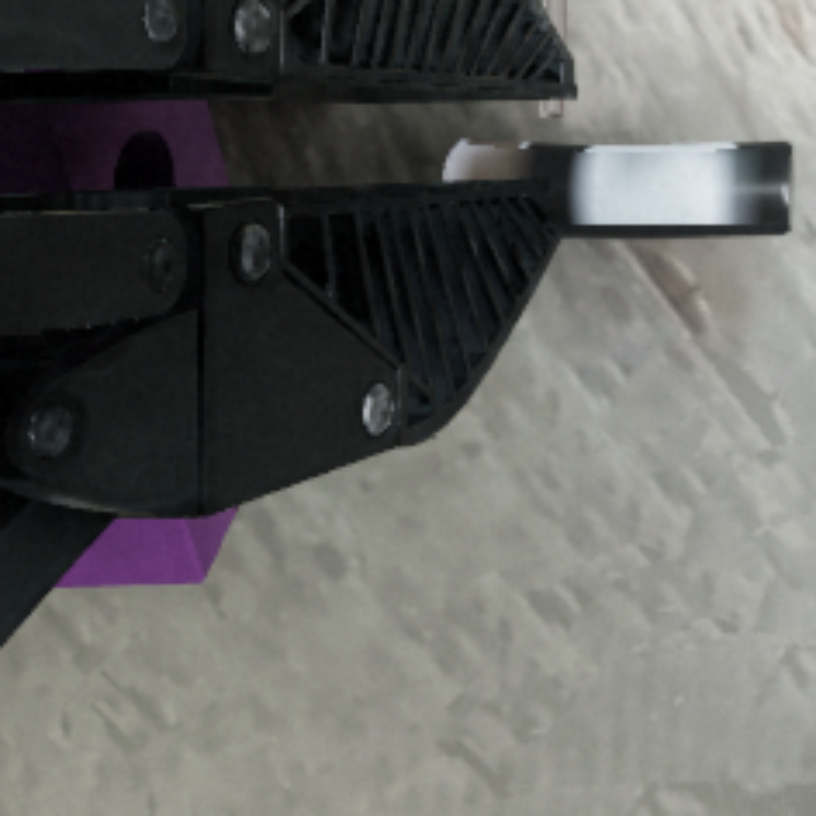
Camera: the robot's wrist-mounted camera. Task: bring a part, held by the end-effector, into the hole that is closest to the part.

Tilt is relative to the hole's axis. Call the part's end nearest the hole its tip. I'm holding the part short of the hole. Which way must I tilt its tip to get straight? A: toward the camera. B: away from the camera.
A
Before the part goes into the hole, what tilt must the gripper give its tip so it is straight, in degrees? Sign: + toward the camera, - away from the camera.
+3.2°
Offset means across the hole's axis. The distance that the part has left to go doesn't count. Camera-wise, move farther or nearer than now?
Nearer
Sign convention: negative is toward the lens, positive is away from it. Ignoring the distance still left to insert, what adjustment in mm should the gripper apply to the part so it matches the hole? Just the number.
-6.0
